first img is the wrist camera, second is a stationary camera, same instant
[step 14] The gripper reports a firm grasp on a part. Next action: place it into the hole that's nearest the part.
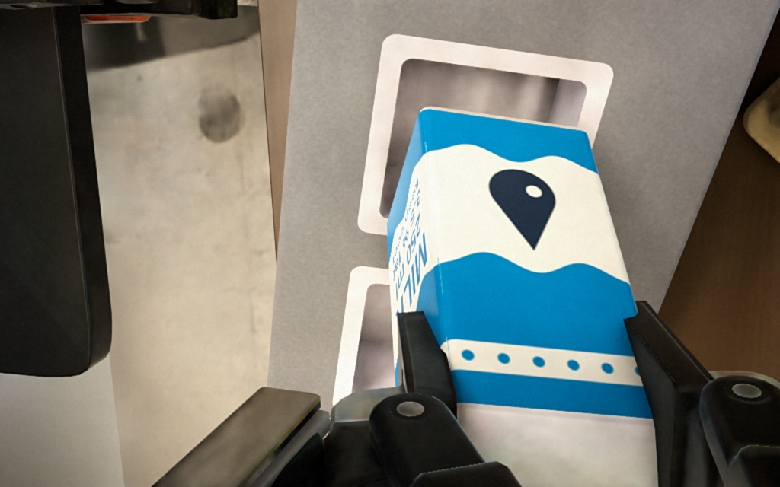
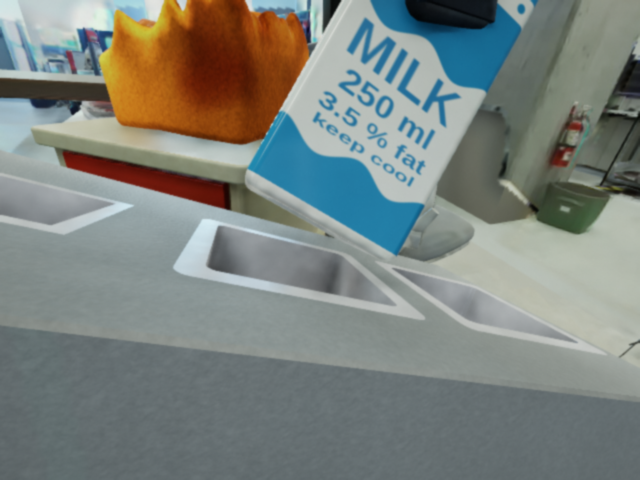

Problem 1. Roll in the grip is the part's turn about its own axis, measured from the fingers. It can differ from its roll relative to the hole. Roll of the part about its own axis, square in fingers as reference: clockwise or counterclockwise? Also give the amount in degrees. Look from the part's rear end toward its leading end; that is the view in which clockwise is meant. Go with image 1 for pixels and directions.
clockwise, 12°
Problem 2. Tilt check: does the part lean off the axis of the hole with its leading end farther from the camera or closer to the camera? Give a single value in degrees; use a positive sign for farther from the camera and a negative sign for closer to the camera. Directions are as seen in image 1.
-15
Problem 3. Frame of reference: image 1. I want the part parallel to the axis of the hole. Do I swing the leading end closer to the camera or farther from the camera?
farther
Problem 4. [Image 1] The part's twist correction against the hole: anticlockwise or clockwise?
The twist correction is anticlockwise.
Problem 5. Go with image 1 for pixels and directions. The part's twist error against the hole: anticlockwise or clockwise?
The twist error is clockwise.
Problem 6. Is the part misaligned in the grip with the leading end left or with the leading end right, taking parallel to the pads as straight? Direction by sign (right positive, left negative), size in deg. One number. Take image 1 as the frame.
1
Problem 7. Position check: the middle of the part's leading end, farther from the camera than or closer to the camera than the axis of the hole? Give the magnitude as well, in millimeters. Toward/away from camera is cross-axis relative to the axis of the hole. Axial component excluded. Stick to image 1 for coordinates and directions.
closer, 0.4 mm
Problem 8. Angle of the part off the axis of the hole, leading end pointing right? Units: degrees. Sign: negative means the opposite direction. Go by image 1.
0
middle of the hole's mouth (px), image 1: (478, 153)
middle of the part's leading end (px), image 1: (480, 175)
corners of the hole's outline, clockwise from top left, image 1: (402, 56), (590, 82), (545, 239), (377, 218)
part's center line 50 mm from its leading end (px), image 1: (507, 348)
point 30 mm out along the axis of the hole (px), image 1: (488, 217)
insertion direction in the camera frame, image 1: [0.02, -0.55, 0.83]
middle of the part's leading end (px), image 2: (305, 221)
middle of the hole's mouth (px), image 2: (294, 259)
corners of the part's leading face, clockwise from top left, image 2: (242, 180), (392, 267), (341, 243), (242, 187)
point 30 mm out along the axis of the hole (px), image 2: (326, 154)
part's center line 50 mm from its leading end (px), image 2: (394, 63)
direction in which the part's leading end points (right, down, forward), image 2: [-0.49, 0.87, 0.00]
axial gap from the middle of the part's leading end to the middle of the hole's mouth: 11.4 mm
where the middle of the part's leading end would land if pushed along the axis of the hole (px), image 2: (294, 259)
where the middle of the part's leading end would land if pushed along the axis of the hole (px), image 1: (477, 152)
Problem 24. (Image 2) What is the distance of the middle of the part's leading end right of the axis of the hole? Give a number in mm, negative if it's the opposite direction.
-0.2
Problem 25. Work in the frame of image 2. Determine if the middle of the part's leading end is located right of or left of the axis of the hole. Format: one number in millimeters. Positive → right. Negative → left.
-0.2
